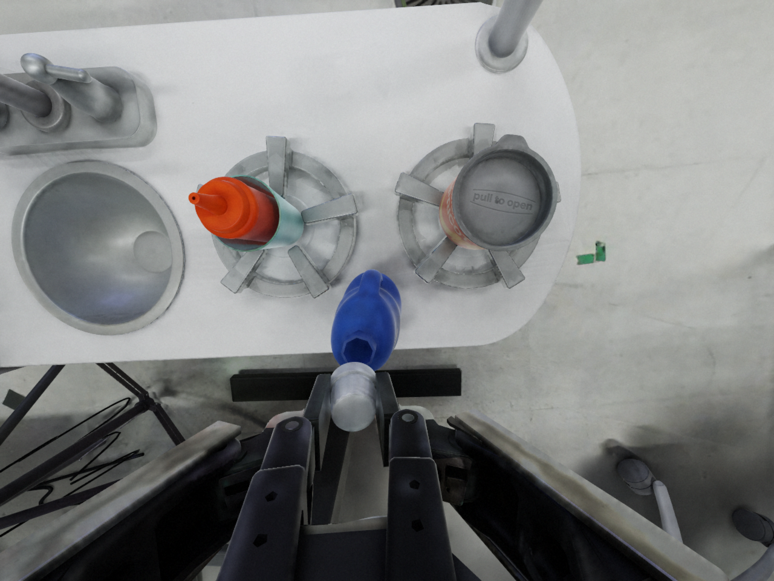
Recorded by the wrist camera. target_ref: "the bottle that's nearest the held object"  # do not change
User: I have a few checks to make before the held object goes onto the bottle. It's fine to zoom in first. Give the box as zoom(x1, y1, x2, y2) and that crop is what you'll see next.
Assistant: zoom(290, 290, 410, 410)
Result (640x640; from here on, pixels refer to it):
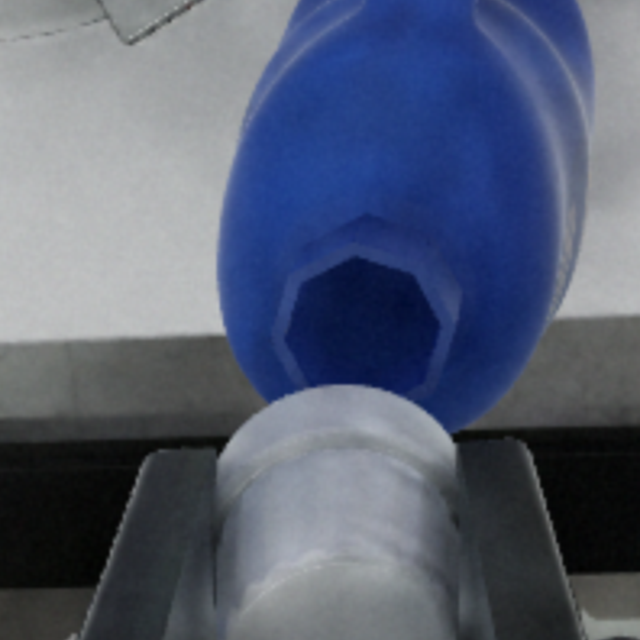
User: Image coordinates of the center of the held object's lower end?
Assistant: (339, 501)
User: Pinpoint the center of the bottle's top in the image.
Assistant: (363, 334)
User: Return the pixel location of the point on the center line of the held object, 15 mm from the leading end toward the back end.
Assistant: (338, 595)
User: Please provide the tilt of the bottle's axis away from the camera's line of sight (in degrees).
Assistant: 21
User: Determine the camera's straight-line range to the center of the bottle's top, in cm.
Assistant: 15.9 cm
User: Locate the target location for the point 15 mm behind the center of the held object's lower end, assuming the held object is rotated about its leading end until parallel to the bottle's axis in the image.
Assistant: (315, 583)
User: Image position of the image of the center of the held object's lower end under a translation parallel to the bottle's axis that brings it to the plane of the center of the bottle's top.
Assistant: (359, 431)
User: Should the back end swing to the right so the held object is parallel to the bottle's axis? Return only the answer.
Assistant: No
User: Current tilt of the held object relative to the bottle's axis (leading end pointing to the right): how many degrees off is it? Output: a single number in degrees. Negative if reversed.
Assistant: -8
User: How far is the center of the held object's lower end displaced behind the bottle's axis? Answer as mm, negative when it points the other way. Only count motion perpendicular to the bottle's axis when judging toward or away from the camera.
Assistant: 10.4
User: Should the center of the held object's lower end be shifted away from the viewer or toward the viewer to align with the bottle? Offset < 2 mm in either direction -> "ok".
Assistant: Toward
